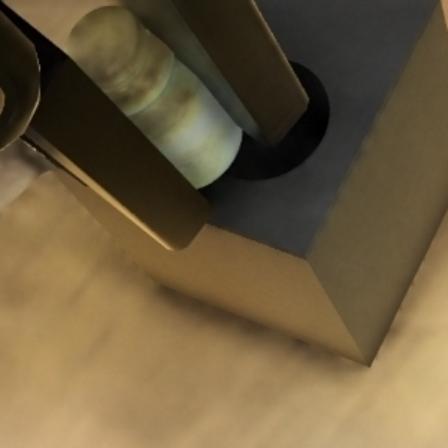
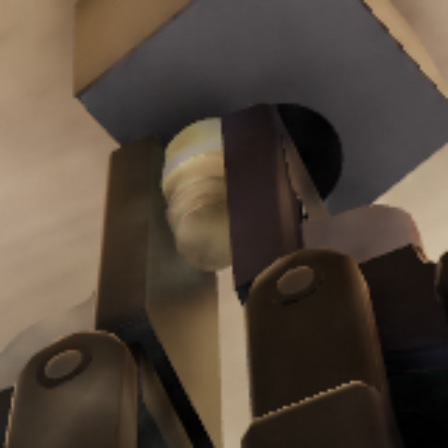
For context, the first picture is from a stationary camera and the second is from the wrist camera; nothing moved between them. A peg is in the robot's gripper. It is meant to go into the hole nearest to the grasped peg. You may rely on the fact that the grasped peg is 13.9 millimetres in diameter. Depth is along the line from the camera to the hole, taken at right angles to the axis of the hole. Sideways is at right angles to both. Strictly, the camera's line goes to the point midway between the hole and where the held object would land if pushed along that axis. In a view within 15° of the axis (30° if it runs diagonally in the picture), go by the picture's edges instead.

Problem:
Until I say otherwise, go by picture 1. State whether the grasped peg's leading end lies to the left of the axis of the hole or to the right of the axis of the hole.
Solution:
Left

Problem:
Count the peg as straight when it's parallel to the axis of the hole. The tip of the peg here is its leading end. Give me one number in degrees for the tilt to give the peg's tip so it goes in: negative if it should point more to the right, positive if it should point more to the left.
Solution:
+6.1°

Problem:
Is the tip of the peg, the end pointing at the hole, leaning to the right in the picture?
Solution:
Yes
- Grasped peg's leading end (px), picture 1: (192, 141)
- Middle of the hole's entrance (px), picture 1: (262, 118)
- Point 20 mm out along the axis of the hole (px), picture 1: (206, 11)
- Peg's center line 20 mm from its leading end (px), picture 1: (103, 45)
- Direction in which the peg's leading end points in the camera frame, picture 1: [0.32, 0.25, 0.92]
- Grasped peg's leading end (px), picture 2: (216, 165)
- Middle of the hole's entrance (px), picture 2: (281, 161)
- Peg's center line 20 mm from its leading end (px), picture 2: (211, 235)
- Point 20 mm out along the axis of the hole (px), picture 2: (301, 233)
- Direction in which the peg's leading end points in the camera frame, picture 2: [-0.03, -0.22, 0.97]
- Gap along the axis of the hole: 2 mm
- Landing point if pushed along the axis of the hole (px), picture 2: (215, 159)
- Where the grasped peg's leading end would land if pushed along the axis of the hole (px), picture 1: (197, 148)

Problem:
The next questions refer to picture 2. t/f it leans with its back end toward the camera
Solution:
true

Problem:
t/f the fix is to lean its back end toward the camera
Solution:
false
